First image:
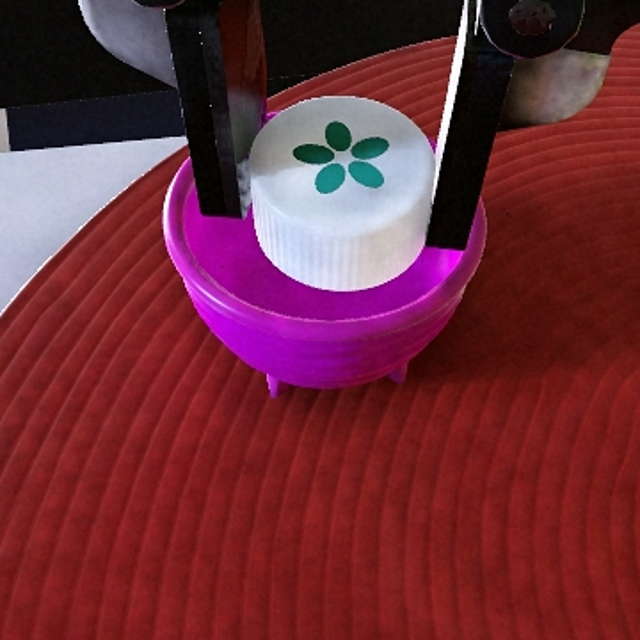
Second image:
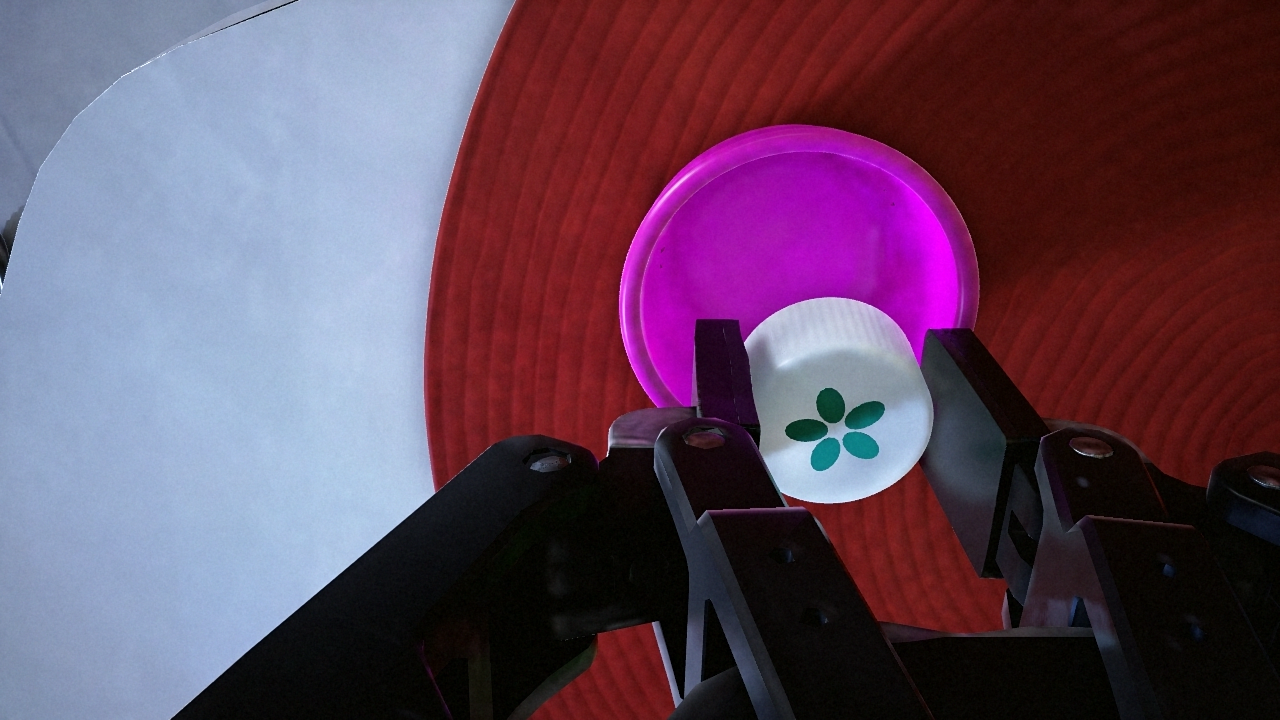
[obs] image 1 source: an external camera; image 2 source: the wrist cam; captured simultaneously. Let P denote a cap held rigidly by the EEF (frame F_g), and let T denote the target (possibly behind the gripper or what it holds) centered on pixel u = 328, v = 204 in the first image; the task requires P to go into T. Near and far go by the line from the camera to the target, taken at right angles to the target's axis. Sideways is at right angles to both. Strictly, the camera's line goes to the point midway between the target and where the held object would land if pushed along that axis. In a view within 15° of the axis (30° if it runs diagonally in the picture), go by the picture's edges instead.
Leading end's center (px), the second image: [822, 374]
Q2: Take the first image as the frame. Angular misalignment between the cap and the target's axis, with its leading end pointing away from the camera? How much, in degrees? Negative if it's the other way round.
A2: +6
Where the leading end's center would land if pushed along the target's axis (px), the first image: [341, 242]
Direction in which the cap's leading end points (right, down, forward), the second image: [0.00, -0.51, 0.86]
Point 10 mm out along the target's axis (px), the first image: [328, 162]
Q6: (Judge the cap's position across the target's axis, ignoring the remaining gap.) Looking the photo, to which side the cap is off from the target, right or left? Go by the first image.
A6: Right
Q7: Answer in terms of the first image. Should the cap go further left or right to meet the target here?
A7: left
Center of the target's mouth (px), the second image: [799, 311]
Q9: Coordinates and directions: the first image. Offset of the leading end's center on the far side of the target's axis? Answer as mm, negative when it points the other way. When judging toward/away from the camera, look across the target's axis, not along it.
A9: -9.5
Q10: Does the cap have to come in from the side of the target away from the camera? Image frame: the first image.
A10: No
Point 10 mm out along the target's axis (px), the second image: [807, 336]
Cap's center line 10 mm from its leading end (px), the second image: [831, 408]
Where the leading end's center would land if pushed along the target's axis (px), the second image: [817, 362]
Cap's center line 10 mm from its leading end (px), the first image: [343, 183]
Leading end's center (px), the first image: [342, 222]
